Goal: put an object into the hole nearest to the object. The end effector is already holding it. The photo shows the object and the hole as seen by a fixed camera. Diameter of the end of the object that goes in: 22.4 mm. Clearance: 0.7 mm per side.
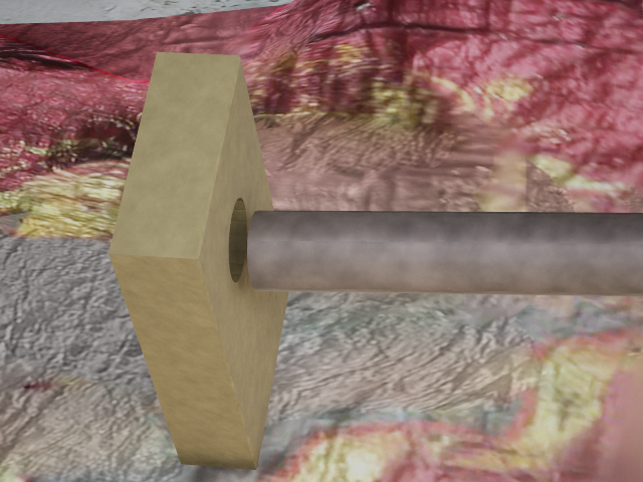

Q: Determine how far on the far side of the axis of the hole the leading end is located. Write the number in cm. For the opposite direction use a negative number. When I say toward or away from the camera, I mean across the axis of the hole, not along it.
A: 0.17
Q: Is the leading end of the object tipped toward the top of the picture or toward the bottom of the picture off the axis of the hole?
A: Down
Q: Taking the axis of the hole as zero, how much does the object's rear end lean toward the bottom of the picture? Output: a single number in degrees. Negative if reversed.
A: -2.7
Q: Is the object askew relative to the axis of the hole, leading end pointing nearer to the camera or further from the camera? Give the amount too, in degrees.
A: 2.5 degrees further
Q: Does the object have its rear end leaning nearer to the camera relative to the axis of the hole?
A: Yes
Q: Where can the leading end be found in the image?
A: (257, 250)
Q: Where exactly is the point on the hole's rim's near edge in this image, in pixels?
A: (228, 239)
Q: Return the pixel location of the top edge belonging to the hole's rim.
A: (240, 197)
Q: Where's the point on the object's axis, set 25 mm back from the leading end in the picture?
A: (345, 251)
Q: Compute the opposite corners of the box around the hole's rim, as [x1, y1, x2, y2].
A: [228, 197, 246, 282]
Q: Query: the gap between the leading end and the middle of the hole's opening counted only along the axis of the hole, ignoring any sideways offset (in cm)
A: 0.52
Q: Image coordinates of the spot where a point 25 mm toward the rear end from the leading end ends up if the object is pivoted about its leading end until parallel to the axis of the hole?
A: (346, 255)
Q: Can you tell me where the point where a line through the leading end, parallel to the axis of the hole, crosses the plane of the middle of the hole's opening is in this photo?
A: (238, 249)
